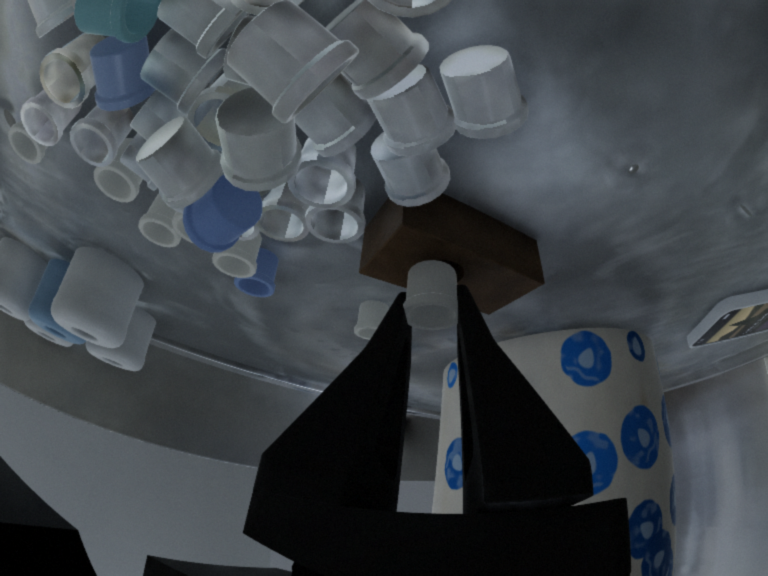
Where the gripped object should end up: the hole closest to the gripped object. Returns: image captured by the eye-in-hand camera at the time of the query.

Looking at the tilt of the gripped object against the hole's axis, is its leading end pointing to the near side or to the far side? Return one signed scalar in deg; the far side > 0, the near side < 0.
3.3
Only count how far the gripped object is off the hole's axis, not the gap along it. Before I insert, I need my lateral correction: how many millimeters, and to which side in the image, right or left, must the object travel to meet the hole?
2.5 mm, right
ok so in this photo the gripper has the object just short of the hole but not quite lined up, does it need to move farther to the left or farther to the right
farther to the right
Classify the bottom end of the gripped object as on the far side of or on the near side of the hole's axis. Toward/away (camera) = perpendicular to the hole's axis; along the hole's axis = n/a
near side
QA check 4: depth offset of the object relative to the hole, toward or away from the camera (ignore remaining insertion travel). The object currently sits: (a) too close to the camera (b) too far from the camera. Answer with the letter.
a
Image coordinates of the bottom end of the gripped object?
(432, 274)
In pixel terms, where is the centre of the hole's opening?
(439, 273)
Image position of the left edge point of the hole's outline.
(413, 273)
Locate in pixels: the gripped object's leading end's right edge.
(456, 273)
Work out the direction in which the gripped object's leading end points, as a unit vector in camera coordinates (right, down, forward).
[0.08, -0.84, 0.54]
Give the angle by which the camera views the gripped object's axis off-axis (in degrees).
54.8°
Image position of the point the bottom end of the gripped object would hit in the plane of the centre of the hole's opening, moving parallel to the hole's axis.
(432, 268)
